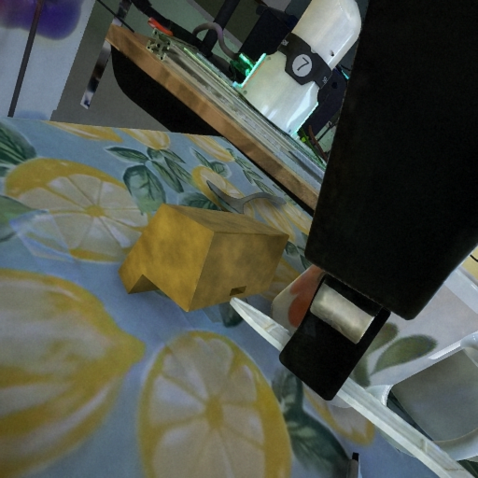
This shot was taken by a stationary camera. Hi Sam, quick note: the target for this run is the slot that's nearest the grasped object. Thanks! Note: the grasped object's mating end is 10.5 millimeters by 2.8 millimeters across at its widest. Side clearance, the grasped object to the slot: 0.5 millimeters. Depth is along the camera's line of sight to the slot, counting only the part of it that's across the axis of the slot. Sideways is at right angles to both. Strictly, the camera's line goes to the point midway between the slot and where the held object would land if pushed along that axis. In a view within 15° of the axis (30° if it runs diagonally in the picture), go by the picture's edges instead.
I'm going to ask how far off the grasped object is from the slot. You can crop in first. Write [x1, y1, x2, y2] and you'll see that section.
[190, 260, 300, 370]
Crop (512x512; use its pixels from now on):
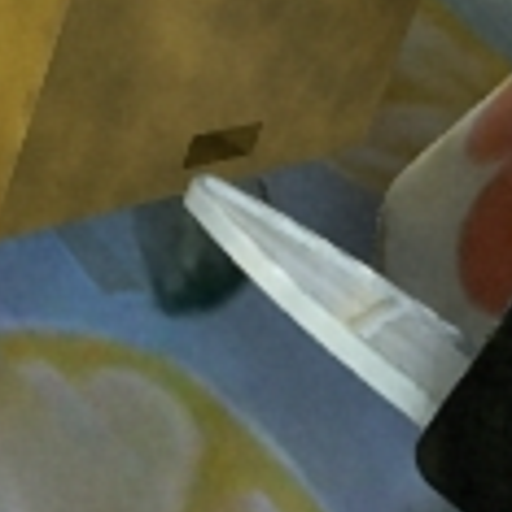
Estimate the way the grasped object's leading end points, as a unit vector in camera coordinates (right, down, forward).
[-0.74, -0.47, 0.48]
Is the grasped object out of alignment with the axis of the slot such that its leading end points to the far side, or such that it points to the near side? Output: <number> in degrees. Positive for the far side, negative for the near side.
-5
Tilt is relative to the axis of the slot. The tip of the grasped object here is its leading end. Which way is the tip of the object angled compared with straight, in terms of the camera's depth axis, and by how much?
Toward the camera, 5°
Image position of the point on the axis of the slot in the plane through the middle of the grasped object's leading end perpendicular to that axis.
[228, 148]
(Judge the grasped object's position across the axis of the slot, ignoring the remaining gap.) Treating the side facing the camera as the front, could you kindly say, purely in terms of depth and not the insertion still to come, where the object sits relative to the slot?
In front of it
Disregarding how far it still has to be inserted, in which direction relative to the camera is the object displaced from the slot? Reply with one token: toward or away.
toward
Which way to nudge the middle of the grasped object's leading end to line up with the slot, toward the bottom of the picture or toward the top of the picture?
up
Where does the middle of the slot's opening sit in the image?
[223, 145]
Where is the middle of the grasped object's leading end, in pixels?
[192, 184]
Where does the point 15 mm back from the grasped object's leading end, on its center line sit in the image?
[314, 278]
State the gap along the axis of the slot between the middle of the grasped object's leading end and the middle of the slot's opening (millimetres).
0.6
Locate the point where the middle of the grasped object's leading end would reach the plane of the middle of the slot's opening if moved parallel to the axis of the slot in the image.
[187, 181]
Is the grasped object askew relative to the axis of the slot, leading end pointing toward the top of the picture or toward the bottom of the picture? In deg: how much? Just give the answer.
2° up
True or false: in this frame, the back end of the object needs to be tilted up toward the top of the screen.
True
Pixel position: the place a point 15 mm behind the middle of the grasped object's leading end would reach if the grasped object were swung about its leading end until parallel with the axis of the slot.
[312, 271]
